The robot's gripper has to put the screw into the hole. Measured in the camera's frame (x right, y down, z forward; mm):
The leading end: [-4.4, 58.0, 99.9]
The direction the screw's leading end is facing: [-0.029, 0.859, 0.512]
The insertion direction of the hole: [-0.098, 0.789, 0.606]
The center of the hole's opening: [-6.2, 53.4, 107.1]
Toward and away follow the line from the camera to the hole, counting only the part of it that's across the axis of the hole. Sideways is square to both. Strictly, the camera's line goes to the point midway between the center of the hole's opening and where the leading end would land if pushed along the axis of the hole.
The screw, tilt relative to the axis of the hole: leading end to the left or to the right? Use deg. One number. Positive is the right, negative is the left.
5
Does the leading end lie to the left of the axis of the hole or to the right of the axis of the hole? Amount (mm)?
Right, 3 mm
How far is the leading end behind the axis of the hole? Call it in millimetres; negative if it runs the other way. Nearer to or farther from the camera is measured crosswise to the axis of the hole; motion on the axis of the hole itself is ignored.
-8
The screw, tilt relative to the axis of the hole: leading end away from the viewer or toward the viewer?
Toward
